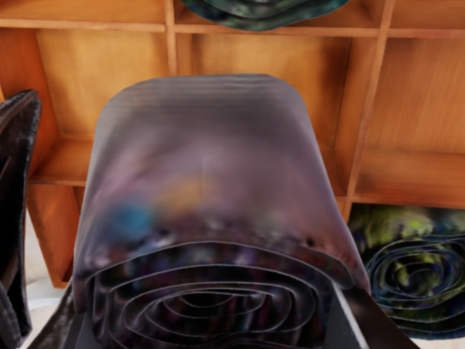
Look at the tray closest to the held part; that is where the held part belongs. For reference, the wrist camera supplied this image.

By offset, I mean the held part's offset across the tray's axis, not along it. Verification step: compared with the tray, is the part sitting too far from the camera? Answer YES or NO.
YES
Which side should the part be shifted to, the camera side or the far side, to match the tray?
The camera side, 1 mm.
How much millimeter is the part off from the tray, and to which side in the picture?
26 mm to the left
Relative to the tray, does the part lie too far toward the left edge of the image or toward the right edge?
It lies too far toward the left edge.
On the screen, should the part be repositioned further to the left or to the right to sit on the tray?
It should be repositioned further to the right.
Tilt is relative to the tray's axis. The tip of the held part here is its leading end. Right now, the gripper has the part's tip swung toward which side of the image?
Left
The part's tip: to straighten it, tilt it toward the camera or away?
Away, by 11°.
